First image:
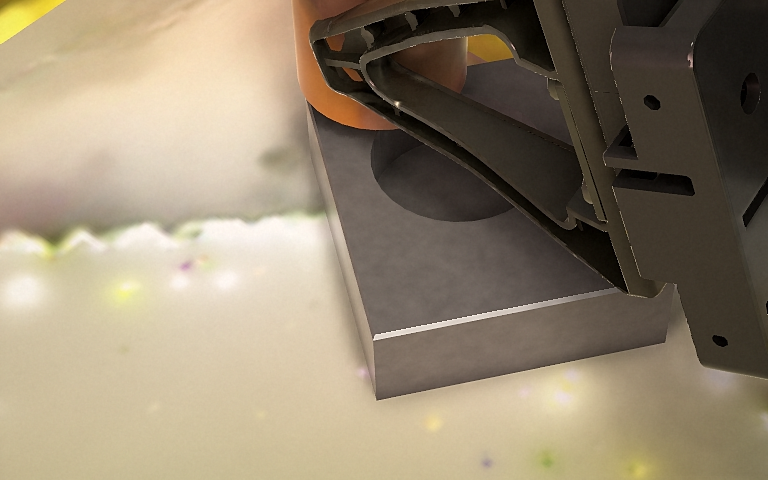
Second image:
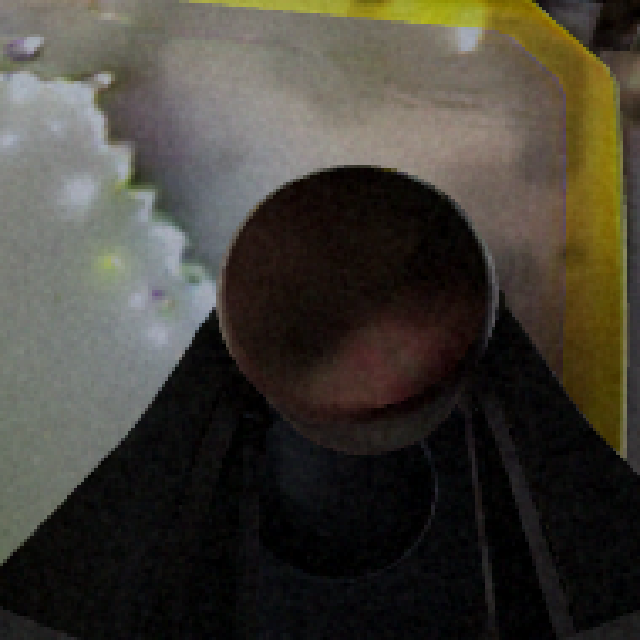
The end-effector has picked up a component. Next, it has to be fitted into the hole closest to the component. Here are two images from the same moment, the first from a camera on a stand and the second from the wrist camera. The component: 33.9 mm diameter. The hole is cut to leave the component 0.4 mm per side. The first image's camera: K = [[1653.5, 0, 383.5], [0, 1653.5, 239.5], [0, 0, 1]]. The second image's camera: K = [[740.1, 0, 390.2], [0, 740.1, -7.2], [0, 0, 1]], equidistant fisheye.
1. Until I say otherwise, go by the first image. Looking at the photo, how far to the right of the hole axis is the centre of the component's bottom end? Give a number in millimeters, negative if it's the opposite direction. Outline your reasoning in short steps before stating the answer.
Leading end at (382, 70), hole at (458, 155)
Gap along the axis ≈ 7.4 mm
Pushed straight in, it lands at (383, 96)
Its miss has a component of 74.0 px to the left
Scale that way ≈ 4.99 px/mm
Offset = 74.0 / 4.99 = 14.8 mm
Final answer: -14.8

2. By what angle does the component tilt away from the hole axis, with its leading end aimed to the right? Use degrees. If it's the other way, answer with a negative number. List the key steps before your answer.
Leading end at (382, 70)
10 mm back along its center line: (380, 32)
If it were straight, that would be at (380, 32)
The difference has a component of 0.4 px to the right
At about 5.1 px/mm, that's 0.4 / 5.1 = 0.1 mm
Its rear end leans asin(0.1 / 10) = 1° that way, so its leading end points to the left
Final answer: -1

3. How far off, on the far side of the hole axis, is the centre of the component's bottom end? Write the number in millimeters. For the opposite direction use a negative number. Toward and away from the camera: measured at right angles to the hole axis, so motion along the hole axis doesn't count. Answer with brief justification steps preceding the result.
Leading end at (382, 70), hole at (458, 155)
Gap along the axis ≈ 7.4 mm
Pushed straight in, it lands at (383, 96)
Its miss has a component of 60.6 px further from the camera
Scale that way ≈ 3.57 px/mm
Offset = 60.6 / 3.57 = 17.0 mm
Final answer: 17.0
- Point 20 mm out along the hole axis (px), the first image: (458, 82)
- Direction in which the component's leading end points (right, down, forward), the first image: [0.02, 0.66, 0.75]
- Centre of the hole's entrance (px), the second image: (331, 485)
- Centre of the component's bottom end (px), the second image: (365, 355)
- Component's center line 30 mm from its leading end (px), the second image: (357, 304)
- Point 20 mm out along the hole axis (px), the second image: (319, 478)
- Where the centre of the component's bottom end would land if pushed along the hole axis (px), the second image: (367, 364)
